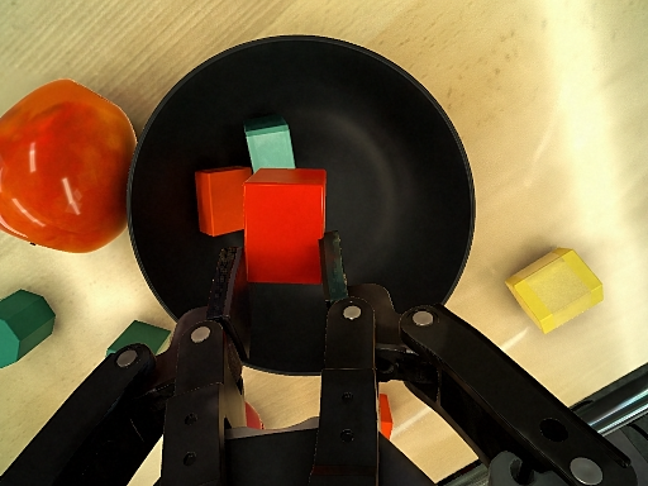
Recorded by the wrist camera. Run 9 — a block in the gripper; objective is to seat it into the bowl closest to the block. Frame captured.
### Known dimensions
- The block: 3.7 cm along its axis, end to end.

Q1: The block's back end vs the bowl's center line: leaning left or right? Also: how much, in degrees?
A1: 1° right
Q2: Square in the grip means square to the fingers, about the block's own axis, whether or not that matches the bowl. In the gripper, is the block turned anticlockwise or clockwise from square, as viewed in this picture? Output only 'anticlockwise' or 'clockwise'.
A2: clockwise
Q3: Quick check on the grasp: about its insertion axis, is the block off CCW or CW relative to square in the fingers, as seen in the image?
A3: CW
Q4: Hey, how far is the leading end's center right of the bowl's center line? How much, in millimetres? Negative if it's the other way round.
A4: -1.1
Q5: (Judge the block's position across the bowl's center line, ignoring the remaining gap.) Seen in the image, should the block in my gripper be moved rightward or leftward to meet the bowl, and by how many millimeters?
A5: Rightward, 1.1 mm
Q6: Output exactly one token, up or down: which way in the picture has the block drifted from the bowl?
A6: up
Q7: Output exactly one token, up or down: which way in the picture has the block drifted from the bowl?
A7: up
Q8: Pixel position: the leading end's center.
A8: [292, 211]
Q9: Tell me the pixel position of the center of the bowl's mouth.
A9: [300, 225]
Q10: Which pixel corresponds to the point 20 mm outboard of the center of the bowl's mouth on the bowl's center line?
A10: [296, 236]
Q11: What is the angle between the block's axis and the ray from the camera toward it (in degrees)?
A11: 14
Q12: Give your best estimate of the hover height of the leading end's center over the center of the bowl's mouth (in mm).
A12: 26.8
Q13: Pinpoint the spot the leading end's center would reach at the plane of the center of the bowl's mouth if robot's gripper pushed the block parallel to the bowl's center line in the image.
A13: [297, 198]
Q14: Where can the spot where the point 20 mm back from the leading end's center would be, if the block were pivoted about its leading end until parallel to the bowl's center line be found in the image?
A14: [287, 222]
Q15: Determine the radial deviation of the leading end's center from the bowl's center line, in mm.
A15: 13.1
